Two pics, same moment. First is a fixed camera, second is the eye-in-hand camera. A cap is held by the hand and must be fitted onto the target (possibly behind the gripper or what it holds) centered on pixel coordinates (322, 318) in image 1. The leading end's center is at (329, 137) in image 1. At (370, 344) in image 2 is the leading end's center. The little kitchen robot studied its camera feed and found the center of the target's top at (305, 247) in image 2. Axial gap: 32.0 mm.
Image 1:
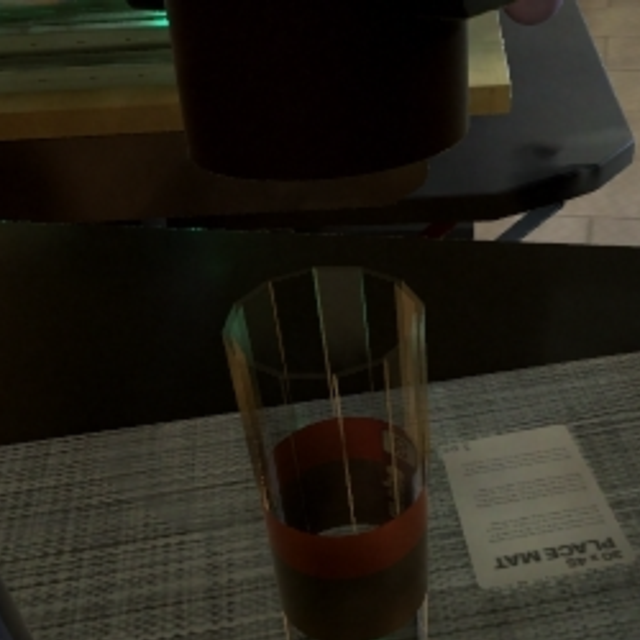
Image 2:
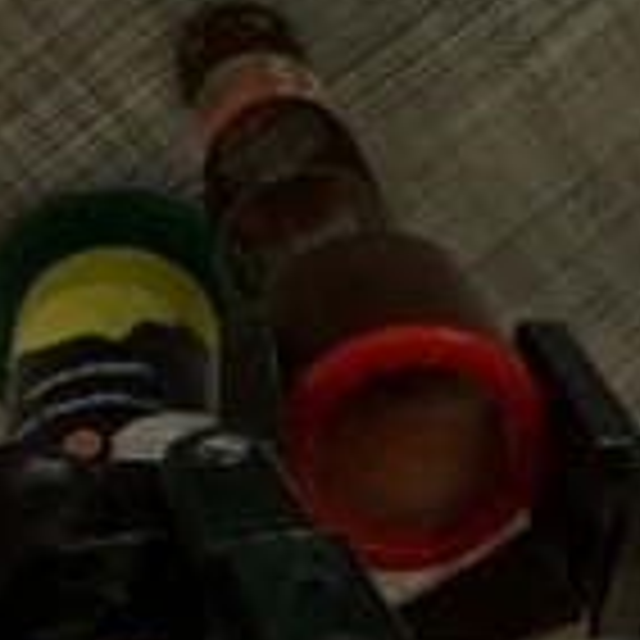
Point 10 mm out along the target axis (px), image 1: (315, 265)
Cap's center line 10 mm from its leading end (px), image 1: (320, 60)
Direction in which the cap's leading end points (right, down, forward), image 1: [0.07, 0.84, 0.53]
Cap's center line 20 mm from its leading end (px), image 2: (386, 404)
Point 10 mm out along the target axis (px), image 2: (313, 273)
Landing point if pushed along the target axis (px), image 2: (336, 251)
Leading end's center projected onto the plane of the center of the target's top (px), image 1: (350, 328)
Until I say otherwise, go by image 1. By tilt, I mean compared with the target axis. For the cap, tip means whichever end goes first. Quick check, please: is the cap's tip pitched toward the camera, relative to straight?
Yes
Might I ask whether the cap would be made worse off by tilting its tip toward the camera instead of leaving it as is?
Yes
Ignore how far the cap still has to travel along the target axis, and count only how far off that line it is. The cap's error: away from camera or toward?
Toward the camera.
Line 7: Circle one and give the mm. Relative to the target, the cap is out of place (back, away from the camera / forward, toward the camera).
Forward, toward the camera, 4.0 mm
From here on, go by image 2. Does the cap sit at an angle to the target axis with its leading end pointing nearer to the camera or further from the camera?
Further
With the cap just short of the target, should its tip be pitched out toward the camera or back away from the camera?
Out toward the camera
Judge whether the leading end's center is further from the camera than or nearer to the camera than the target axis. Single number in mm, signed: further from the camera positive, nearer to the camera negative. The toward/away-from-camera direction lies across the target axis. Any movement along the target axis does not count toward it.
+2.8
